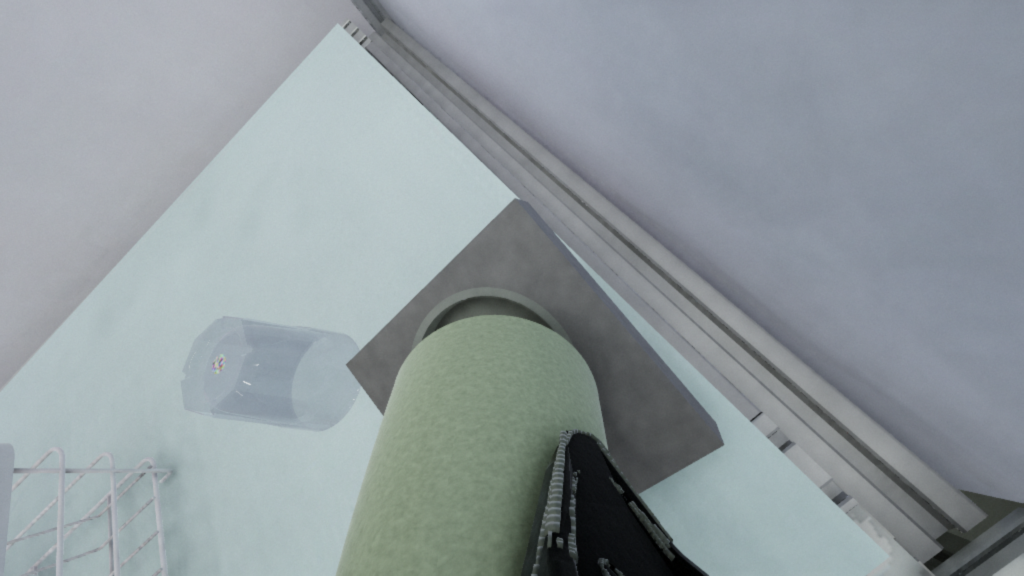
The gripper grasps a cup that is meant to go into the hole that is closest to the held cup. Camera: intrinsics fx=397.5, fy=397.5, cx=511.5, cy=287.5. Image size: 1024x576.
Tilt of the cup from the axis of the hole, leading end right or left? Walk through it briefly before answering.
Leading end at (495, 411)
50 mm back along its center line: (488, 515)
If it were straight, that would be at (431, 484)
The difference has a component of 52.1 px right
At about 3.34 px/mm, that's 52.1 / 3.34 = 15.6 mm
Its back end leans asin(15.6 / 50) = 18° that way, so its leading end points left
So: Left
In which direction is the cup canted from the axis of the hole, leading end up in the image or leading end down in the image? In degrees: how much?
Up, 9 degrees
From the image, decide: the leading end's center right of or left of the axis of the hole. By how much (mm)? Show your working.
Leading end at (495, 411), hole at (490, 379)
Gap along the axis ≈ 34.2 mm
Pushed straight in, it lands at (521, 381)
Its miss has a component of 31.1 px right
Scale that way ≈ 1.96 px/mm
Offset = 31.1 / 1.96 = 15.9 mm
So: Right, 15.9 mm
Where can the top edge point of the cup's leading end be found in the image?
(494, 314)
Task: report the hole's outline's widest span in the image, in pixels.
170 px
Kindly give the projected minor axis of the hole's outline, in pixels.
149 px
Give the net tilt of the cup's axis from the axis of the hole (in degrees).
21 degrees
